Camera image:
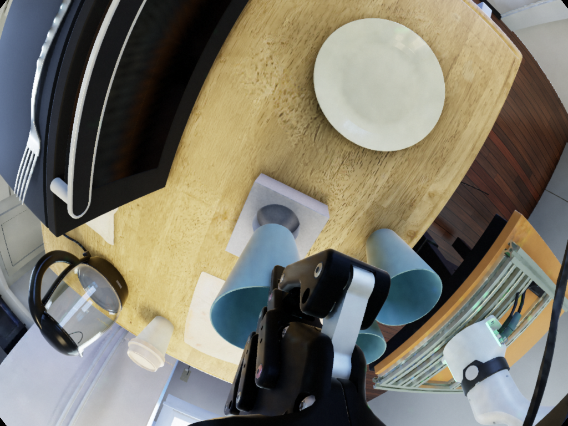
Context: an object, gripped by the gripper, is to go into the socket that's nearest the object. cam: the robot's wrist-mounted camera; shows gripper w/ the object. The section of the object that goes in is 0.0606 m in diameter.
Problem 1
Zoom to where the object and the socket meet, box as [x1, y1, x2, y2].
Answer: [200, 150, 360, 310]
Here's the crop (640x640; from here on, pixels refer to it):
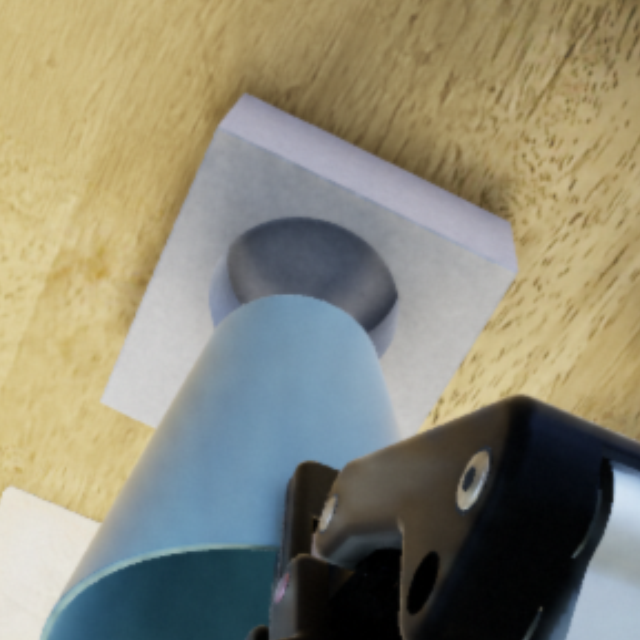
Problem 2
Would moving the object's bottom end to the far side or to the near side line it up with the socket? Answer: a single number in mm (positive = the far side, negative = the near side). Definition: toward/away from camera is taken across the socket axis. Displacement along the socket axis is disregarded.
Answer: -9.8
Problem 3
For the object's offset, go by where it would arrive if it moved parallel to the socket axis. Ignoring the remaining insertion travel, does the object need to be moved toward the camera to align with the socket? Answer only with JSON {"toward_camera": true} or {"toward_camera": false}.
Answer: {"toward_camera": true}
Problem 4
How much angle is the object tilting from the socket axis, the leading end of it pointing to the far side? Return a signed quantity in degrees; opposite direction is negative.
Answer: 0
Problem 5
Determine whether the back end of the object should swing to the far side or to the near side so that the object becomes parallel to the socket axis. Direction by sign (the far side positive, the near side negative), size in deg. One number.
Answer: 0
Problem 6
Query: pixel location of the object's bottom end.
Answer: [291, 368]
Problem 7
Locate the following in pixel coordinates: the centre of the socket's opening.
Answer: [302, 306]
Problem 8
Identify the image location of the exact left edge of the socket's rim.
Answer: [210, 279]
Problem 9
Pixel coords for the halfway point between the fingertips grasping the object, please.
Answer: [343, 501]
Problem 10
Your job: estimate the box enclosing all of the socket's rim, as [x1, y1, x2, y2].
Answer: [209, 217, 398, 388]
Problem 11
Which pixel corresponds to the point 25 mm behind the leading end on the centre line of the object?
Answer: [285, 415]
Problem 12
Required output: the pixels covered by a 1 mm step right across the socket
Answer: 3.1
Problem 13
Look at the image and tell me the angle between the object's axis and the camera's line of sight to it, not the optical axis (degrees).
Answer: 32°
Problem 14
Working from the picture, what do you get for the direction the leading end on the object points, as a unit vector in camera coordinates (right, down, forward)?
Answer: [0.02, -0.42, 0.91]
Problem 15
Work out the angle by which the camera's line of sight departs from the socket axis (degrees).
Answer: 28°
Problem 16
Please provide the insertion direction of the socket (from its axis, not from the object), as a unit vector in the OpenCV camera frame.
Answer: [0.10, -0.40, 0.91]
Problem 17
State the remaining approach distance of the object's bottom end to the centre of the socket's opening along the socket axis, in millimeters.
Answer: 22.4 mm
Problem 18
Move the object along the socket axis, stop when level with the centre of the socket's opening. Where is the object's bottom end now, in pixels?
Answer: [301, 334]
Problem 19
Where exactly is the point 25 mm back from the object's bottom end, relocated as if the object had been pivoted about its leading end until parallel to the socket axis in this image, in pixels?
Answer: [278, 413]
